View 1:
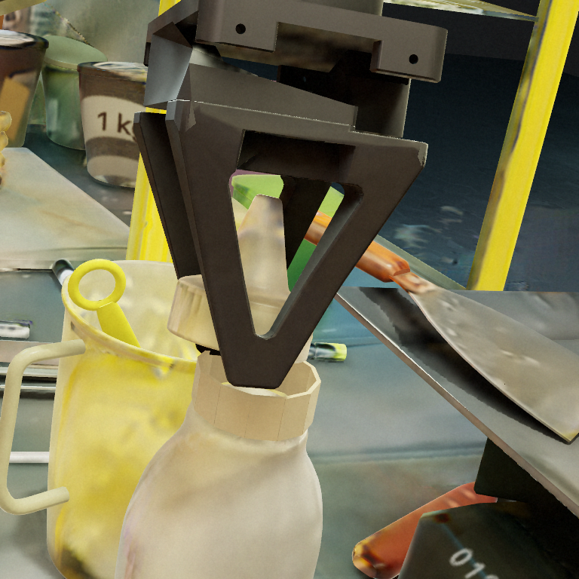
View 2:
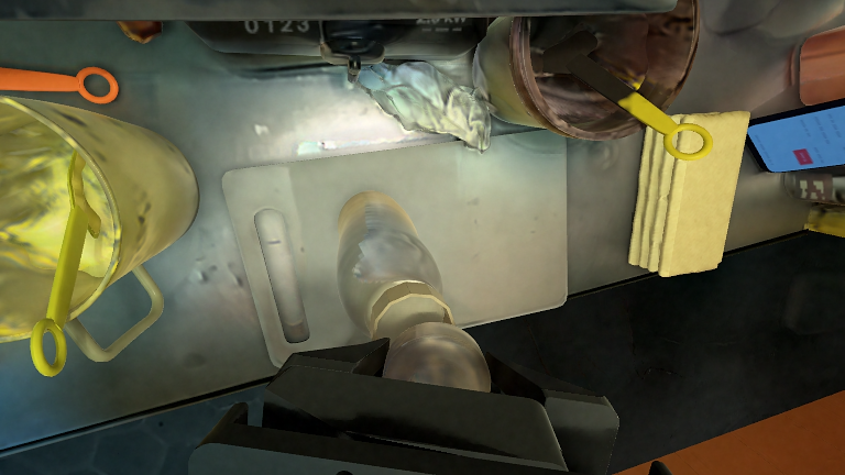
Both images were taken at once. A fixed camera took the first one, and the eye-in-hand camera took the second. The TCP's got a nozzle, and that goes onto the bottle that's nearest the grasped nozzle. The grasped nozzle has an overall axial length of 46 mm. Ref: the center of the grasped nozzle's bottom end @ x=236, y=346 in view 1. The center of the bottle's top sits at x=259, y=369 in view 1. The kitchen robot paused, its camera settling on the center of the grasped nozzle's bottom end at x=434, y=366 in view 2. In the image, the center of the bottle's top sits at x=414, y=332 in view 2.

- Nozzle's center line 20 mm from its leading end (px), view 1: x=249, y=281
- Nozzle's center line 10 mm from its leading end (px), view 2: x=434, y=377
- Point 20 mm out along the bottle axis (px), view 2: x=423, y=356
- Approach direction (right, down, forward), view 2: [-0.21, -0.26, 0.94]
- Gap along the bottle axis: 0.011 m
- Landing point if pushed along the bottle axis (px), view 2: x=429, y=353
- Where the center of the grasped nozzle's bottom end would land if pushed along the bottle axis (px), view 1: x=230, y=379
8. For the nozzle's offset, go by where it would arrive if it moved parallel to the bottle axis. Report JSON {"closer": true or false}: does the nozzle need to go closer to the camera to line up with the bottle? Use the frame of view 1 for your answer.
{"closer": false}
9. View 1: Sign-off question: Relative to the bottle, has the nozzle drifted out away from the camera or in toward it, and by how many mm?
In toward the camera, 11 mm
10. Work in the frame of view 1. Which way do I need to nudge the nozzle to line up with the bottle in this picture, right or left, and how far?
Right, 8 mm
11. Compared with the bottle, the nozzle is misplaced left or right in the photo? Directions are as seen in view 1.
Left
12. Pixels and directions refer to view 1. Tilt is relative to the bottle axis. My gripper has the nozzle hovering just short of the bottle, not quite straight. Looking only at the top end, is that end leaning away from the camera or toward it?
Away from the camera.
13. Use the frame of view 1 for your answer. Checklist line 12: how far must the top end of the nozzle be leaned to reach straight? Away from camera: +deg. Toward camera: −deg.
-16.6°
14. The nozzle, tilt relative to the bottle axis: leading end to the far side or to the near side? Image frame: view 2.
Far side
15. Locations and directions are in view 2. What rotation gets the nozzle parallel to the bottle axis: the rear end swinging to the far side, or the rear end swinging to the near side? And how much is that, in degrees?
11.8° to the far side
